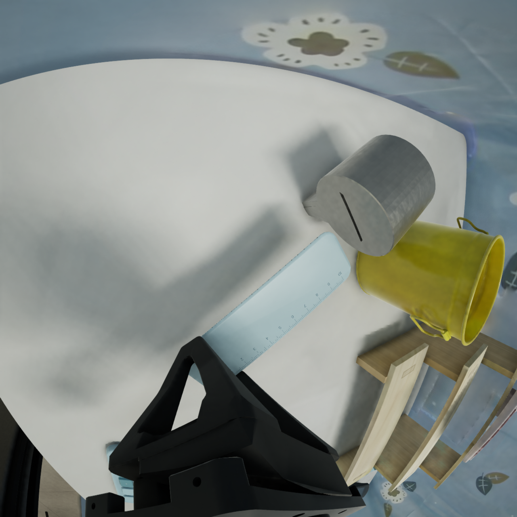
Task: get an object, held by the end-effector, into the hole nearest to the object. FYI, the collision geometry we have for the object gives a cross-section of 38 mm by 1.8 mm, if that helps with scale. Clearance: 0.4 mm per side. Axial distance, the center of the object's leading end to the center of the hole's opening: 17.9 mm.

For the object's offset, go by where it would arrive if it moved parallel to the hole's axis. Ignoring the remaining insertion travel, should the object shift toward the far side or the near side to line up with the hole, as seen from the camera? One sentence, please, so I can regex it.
It should shift toward the near side.
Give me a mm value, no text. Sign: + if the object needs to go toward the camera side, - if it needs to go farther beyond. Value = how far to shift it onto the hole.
4.6
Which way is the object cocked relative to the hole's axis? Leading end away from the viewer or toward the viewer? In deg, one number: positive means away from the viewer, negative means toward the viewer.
-4
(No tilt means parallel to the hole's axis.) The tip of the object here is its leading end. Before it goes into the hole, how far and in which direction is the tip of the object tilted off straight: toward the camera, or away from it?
4° toward the camera
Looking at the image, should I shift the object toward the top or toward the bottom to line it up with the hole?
Shift it toward the top of the image.
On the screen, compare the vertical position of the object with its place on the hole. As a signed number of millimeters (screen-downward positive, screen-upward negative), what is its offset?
+10.6 mm
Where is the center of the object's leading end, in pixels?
[343, 250]
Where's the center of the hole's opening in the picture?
[352, 218]
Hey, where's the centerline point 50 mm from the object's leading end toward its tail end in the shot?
[283, 305]
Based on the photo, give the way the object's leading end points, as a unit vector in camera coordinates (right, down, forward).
[0.76, -0.64, 0.11]
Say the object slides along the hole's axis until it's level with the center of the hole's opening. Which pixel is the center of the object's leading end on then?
[361, 232]
